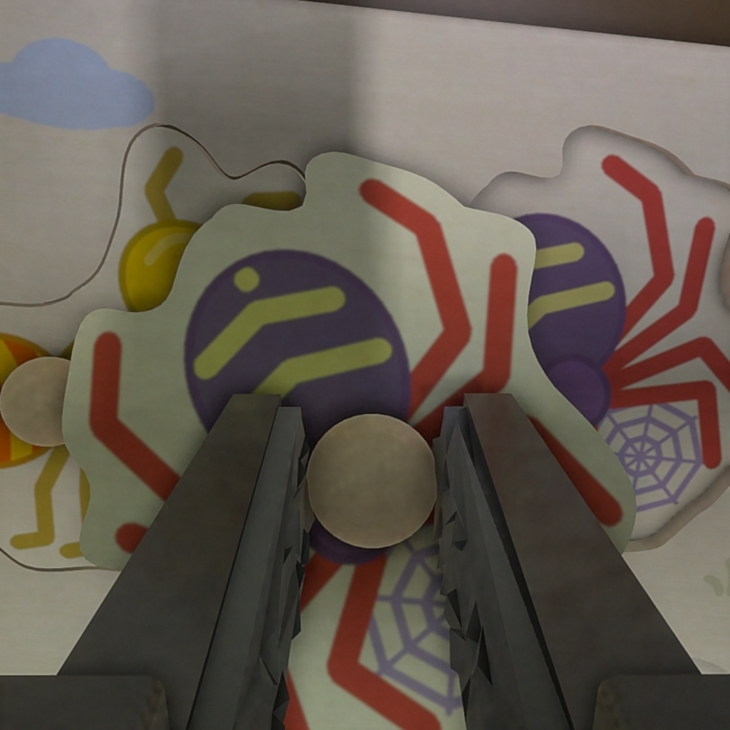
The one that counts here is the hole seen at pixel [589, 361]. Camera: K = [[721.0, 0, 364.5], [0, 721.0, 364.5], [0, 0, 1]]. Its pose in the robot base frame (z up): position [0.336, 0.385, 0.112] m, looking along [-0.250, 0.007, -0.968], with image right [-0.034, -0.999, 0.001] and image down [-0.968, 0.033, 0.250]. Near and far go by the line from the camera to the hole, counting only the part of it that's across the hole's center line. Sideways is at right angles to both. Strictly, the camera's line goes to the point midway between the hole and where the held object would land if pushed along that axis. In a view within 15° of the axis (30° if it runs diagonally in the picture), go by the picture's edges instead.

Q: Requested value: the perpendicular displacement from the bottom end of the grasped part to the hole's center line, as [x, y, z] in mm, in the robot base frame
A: [1.0, -34.9, 0.0]

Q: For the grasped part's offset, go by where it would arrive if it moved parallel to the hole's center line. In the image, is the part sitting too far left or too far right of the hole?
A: Left

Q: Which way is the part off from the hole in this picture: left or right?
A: left

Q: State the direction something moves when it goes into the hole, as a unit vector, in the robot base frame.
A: [0.00, 0.00, -1.00]

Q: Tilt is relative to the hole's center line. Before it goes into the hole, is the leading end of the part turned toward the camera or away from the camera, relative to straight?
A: away

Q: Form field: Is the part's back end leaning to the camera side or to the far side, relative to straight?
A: The back end leans 20.3° to the camera side.

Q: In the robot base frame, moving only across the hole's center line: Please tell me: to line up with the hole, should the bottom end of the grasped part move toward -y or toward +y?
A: -y

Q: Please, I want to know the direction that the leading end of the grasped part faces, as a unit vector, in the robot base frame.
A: [-0.40, 0.02, -0.92]

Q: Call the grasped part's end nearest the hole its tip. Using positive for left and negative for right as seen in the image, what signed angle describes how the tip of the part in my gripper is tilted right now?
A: 12.1°

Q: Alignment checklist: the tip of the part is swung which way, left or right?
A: left

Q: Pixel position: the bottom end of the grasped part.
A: (354, 445)

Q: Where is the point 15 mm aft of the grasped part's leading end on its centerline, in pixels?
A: (353, 437)

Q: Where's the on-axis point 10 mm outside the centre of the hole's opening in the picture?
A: (612, 379)

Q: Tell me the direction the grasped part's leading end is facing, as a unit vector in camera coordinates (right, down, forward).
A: [-0.01, 0.16, 0.99]

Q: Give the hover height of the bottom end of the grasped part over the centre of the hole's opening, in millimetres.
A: 29.4 mm

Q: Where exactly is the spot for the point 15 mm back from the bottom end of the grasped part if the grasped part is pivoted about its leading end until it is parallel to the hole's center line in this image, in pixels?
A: (352, 504)

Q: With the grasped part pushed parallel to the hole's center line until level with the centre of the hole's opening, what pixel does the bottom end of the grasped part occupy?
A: (357, 375)
